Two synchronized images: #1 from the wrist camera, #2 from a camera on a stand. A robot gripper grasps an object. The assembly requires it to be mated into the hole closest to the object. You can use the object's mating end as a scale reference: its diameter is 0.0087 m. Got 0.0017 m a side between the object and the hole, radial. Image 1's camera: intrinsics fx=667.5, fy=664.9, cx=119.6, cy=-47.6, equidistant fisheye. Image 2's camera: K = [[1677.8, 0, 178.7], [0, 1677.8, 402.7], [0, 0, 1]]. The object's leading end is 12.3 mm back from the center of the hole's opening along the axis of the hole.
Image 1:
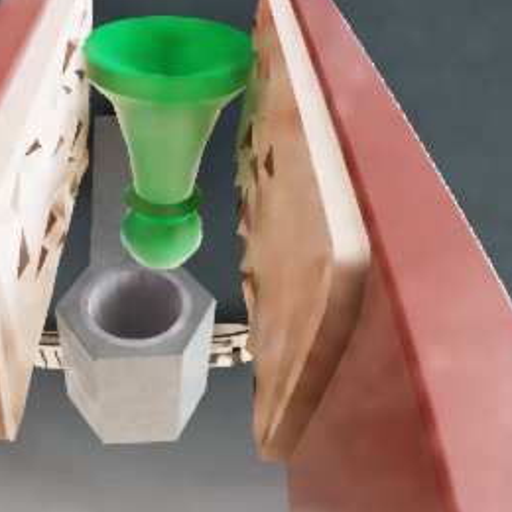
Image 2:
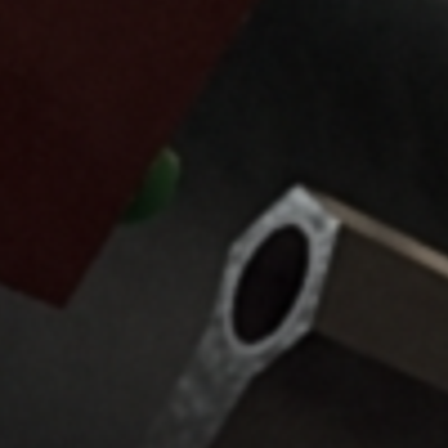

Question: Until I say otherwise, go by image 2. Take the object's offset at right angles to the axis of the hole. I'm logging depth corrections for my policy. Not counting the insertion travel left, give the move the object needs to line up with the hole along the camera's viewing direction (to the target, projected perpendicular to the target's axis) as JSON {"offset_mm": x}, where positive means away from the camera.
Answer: {"offset_mm": -2.0}

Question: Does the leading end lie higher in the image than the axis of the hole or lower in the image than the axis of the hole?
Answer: Higher

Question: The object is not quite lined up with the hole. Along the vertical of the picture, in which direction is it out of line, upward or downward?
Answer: Upward
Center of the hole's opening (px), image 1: [135, 303]
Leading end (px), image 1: [160, 258]
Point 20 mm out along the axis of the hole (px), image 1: [133, 190]
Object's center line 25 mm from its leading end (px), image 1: [169, 57]
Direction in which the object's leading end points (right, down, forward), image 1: [-0.01, 0.97, 0.23]
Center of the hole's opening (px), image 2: [269, 284]
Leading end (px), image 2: [171, 190]
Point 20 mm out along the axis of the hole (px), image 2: [89, 200]
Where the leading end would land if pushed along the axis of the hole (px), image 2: [277, 242]
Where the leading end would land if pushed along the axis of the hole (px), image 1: [158, 322]

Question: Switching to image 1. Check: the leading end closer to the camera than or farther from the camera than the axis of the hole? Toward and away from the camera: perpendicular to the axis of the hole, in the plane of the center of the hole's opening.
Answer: Closer

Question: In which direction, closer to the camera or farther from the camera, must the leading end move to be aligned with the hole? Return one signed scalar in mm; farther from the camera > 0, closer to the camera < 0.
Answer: +3.3

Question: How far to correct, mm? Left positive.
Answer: 2.9 mm

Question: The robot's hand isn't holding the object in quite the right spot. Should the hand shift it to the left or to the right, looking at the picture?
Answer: It should shift it to the left.
